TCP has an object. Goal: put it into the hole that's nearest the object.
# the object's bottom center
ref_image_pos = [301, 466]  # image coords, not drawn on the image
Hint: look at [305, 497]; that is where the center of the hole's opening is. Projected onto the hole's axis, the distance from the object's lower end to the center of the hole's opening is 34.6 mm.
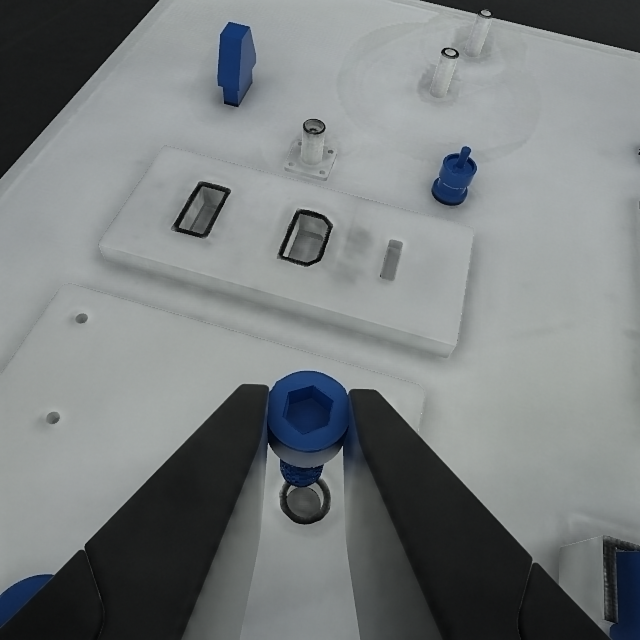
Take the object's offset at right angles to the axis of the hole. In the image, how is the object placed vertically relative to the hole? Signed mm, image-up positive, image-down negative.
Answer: -1.7 mm
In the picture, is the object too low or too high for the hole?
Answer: It's too low in the picture.
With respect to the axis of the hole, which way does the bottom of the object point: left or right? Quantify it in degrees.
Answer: Right, 1.3°
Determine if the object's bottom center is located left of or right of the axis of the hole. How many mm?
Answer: Left, 2.9 mm
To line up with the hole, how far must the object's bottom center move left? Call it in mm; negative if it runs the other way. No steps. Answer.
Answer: -2.9
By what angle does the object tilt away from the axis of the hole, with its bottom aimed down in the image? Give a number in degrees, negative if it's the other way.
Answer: 1.3
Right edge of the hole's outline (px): [323, 497]
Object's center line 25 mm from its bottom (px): [307, 416]
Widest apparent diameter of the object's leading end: 43 px
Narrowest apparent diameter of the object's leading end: 42 px
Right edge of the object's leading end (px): [322, 466]
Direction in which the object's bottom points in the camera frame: [-0.07, 0.54, 0.84]
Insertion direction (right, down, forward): [-0.09, 0.52, 0.85]
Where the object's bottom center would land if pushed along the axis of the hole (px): [293, 504]
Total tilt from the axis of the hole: 1.8°
